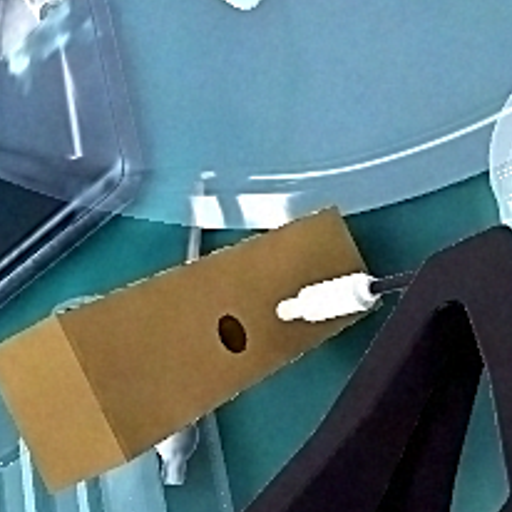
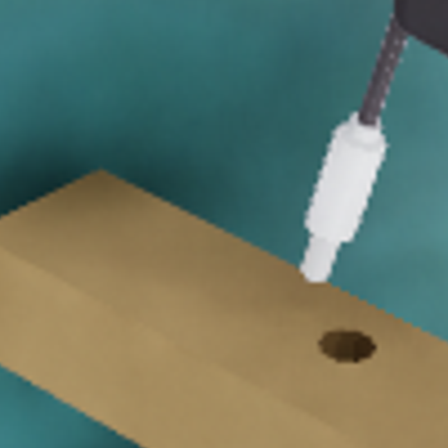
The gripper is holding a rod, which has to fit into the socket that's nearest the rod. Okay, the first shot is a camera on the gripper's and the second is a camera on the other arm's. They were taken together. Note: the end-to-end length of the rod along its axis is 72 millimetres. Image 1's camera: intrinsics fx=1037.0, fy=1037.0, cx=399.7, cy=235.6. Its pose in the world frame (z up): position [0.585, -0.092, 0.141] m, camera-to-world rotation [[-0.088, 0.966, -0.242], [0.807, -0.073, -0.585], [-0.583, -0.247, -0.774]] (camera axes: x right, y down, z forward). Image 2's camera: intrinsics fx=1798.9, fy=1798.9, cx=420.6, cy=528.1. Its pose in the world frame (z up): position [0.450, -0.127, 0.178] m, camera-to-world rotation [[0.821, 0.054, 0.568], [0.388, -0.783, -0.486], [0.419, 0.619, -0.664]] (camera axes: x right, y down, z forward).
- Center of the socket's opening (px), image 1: (232, 334)
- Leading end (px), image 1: (282, 311)
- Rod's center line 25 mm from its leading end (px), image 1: (393, 283)
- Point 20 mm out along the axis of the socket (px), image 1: (323, 292)
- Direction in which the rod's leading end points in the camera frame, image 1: [-0.76, 0.22, 0.62]
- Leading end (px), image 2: (313, 275)
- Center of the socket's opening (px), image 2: (347, 345)
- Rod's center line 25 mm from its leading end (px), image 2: (378, 88)
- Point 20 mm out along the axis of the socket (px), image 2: (361, 196)
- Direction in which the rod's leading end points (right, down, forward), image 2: [-0.32, 0.72, 0.61]
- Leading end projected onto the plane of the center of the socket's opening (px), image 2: (309, 324)
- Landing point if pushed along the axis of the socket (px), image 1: (252, 325)

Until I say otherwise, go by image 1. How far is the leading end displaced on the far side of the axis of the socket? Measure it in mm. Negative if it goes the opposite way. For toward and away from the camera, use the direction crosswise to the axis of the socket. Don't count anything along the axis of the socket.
+5.9

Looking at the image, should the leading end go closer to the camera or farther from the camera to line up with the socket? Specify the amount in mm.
Closer, 5.9 mm

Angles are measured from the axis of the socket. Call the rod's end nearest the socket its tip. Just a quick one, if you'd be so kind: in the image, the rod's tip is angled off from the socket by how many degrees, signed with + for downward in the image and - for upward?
-8°

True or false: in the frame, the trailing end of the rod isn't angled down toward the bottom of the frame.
False

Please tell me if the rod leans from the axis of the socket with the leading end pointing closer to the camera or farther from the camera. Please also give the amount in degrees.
Farther, 10 degrees

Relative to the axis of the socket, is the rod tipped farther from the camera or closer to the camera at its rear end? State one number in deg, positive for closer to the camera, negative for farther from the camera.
+10
